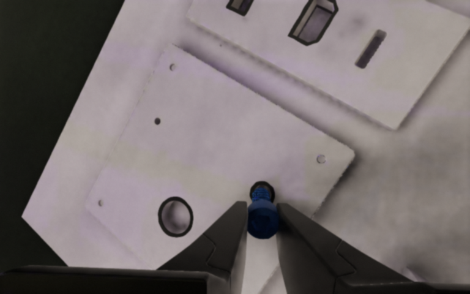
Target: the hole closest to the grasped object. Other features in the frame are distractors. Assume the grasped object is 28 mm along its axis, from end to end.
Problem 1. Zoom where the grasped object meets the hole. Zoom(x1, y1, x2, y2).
zoom(190, 170, 290, 270)
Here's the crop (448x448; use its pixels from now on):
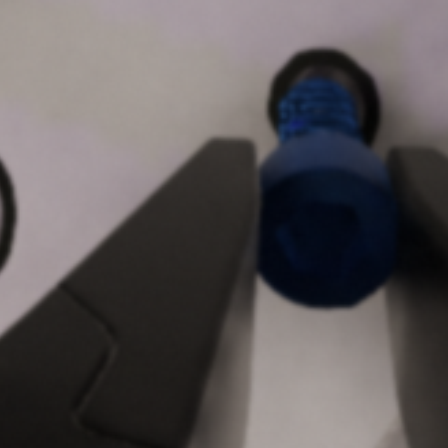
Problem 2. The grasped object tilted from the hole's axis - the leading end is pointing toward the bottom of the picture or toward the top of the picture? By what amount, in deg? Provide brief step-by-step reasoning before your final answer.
Leading end at [318, 113]
20 mm back along its center line: [323, 198]
If it were straight, that would be at [268, 150]
The difference has a component of 47.1 px toward the bottom of the picture
At about 11.34 px/mm, that's 47.1 / 11.34 = 4.2 mm
Its tail end leans asin(4.2 / 20) = 12° that way, so its leading end points toward the top of the picture
Answer: 12° up
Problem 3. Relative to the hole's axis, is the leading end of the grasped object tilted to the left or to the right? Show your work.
Leading end at [318, 113]
20 mm back along its center line: [323, 198]
If it were straight, that would be at [268, 150]
The difference has a component of 52.1 px to the right
At about 10.98 px/mm, that's 52.1 / 10.98 = 4.7 mm
Its tail end leans asin(4.7 / 20) = 14° that way, so its leading end points to the left
Answer: Left
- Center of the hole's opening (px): [323, 108]
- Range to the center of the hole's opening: 12.9 cm
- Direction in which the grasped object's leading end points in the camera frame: [0.07, -0.20, 0.98]
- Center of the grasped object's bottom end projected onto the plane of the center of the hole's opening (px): [322, 110]
